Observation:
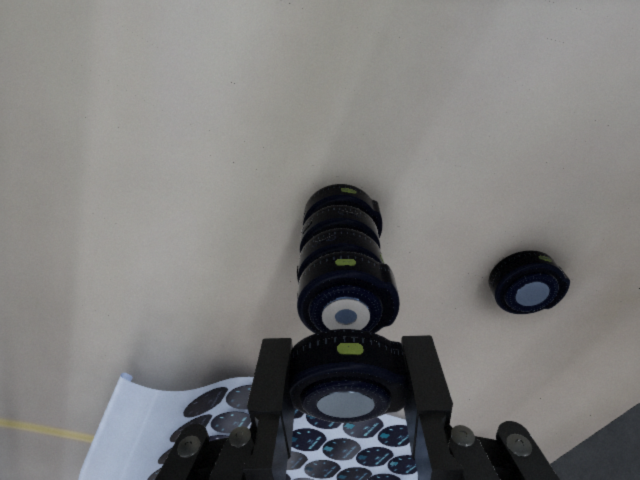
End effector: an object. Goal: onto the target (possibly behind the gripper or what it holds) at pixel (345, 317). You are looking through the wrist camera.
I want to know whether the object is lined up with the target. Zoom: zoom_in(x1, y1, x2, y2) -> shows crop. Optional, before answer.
zoom_in(270, 230, 460, 420)
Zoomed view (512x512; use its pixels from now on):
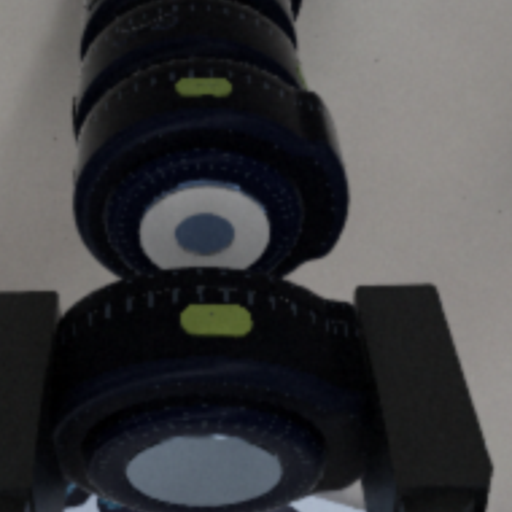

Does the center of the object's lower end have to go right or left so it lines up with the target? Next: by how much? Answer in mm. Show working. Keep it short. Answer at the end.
Leading end at (209, 350), target at (204, 236)
Gap along the axis ≈ 16.0 mm
Pushed straight on, it lands at (203, 229)
Its miss has a component of 1.0 px left
Scale that way ≈ 9.2 px/mm
Offset = 1.0 / 9.2 = 0.1 mm
Answer: right, 0.1 mm

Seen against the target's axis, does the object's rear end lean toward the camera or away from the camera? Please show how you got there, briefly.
Leading end at (209, 350)
10 mm back along its center line: (213, 450)
If it were straight, that would be at (214, 441)
The difference has a component of 9.9 px away from the camera
At about 6.66 px/mm, that's 9.9 / 6.66 = 1.5 mm
Its rear end leans asin(1.5 / 10) = 9° that way, so its leading end points toward the camera
Answer: away

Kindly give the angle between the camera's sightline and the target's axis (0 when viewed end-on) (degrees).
46°

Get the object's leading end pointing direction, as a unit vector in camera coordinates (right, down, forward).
[0.02, -0.69, 0.72]

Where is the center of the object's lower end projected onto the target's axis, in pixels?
(211, 356)

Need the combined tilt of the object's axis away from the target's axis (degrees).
9°
